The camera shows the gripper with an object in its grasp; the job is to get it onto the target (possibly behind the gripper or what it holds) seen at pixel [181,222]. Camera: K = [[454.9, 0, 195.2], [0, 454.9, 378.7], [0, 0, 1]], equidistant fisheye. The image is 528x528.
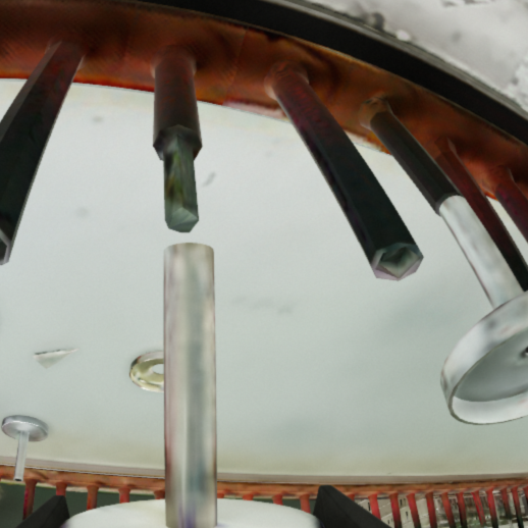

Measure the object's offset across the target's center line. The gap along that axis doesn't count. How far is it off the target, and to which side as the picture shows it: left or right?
1.7 mm to the right
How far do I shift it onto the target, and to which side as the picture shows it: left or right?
1.7 mm to the left
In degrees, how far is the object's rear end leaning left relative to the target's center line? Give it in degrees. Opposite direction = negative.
0.6
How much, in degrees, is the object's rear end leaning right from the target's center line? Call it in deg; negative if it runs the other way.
-0.6
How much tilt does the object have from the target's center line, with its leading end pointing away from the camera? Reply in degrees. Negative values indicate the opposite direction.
-27.8
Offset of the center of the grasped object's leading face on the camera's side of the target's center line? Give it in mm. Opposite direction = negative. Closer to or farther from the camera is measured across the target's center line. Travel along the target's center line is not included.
-0.8
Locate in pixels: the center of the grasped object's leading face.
[188, 251]
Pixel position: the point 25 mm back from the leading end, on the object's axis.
[189, 351]
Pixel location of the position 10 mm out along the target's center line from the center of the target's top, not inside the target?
[181, 248]
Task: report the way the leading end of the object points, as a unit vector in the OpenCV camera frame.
[-0.01, -1.00, 0.05]
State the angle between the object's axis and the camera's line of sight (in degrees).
70.8
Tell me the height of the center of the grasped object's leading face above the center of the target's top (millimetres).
10.2
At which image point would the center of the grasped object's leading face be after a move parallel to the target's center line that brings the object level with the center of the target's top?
[188, 224]
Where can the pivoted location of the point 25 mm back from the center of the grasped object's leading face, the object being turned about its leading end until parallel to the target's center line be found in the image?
[190, 331]
